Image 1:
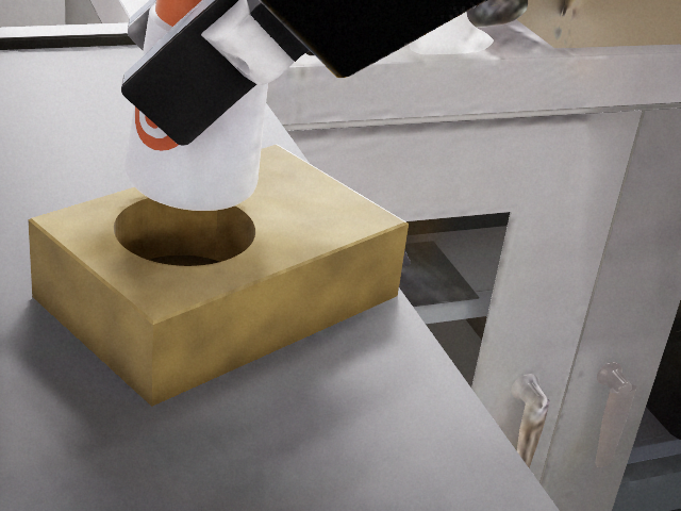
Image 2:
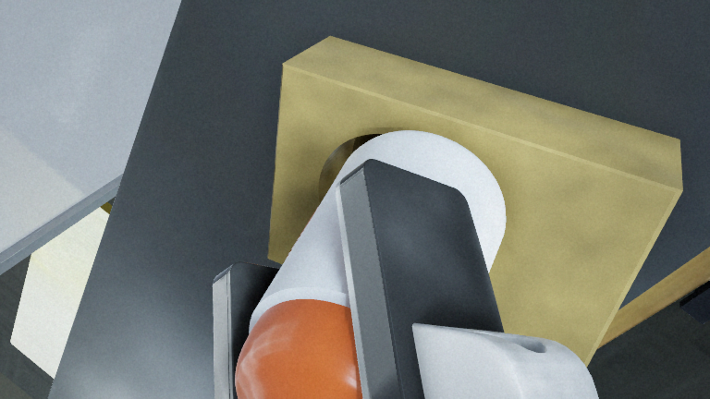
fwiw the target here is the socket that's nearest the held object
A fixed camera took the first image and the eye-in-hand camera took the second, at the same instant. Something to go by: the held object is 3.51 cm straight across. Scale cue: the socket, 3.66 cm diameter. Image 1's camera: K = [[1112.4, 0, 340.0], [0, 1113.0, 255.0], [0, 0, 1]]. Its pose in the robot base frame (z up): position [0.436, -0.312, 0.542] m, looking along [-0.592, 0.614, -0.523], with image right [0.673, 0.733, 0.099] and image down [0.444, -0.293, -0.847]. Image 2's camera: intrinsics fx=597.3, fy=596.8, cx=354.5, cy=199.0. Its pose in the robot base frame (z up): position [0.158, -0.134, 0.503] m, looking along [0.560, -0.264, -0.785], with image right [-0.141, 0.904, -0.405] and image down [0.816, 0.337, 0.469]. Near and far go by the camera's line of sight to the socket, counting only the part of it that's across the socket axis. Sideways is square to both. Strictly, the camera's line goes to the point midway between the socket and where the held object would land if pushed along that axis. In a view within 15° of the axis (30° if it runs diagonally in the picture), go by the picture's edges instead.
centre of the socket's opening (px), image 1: (185, 228)
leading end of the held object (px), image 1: (190, 180)
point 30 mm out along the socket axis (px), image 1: (188, 123)
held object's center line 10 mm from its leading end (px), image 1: (195, 147)
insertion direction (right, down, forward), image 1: [-0.10, 0.85, 0.52]
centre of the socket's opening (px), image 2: (389, 208)
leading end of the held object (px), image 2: (421, 202)
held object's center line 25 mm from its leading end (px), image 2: (383, 279)
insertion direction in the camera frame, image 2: [0.40, -0.47, 0.79]
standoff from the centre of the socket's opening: 0.0073 m
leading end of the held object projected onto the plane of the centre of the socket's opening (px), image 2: (432, 186)
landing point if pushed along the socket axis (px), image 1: (189, 204)
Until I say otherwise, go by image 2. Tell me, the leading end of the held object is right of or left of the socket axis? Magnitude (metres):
0.0049 m right
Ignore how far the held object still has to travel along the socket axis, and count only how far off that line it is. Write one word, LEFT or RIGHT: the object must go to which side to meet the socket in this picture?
LEFT
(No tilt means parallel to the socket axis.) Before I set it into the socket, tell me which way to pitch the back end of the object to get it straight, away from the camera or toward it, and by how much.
Toward the camera by 2°
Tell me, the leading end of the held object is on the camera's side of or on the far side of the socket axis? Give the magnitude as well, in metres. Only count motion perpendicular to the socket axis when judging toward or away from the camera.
0.0115 m to the camera's side
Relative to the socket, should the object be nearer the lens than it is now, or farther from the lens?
Farther
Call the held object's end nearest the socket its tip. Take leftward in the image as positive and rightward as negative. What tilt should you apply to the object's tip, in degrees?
-5°
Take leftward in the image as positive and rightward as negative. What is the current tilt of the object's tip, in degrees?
5°
